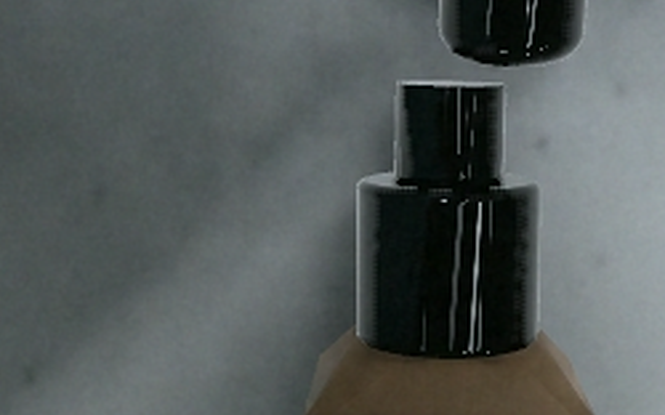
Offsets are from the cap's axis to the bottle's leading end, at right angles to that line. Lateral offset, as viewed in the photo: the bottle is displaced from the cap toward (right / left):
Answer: Left
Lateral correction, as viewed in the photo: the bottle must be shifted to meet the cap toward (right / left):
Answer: Right
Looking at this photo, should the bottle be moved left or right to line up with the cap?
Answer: It should be moved right.
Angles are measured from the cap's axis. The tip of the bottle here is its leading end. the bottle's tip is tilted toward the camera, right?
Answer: no
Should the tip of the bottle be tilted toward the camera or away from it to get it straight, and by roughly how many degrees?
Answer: Toward the camera, 15°
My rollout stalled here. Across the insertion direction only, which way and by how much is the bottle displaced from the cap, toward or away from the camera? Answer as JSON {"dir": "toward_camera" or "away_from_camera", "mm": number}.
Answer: {"dir": "toward_camera", "mm": 1.7}
